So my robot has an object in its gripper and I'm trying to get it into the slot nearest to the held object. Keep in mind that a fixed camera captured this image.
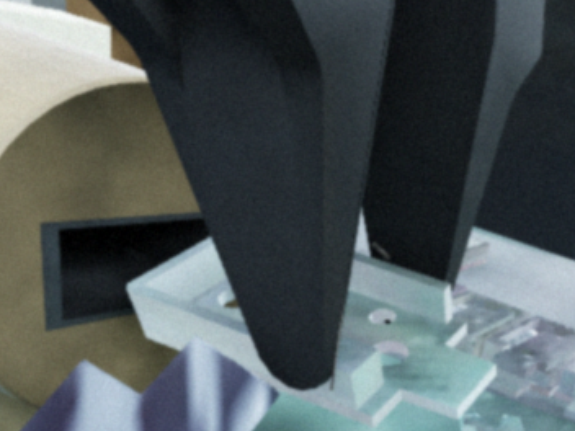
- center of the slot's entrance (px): (154, 263)
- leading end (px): (196, 272)
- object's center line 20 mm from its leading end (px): (337, 323)
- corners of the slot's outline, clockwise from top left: (58, 229), (231, 216), (227, 289), (62, 321)
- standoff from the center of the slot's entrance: 6.0 mm
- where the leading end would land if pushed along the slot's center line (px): (158, 256)
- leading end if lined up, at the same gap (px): (193, 280)
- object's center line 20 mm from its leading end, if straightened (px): (335, 331)

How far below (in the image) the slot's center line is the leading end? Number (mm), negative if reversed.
-1.0

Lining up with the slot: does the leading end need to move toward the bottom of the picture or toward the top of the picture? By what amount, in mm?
1.0 mm down

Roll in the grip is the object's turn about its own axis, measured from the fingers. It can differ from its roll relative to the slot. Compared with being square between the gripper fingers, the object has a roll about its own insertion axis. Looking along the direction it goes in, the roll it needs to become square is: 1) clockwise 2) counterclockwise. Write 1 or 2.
1

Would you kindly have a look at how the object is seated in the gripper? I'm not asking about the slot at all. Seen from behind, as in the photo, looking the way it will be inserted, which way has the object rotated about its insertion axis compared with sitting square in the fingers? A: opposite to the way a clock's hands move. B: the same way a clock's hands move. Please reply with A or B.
A

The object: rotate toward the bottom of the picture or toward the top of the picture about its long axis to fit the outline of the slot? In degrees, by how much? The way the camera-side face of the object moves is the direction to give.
20 degrees up

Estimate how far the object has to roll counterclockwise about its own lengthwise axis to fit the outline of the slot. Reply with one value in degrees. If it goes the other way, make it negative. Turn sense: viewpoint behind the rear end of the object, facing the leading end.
-20
